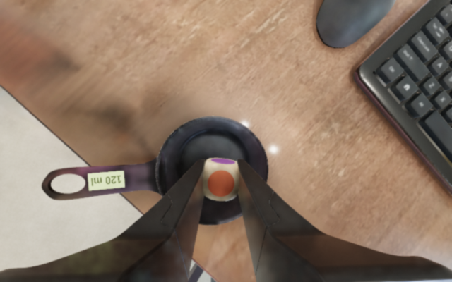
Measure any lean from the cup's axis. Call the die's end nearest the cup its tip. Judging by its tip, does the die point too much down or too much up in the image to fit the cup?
up
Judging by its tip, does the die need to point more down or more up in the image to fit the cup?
down
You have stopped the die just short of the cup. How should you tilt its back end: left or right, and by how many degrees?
Right, 3°
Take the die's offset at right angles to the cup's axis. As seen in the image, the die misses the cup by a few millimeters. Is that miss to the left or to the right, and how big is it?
To the right, 4.9 mm
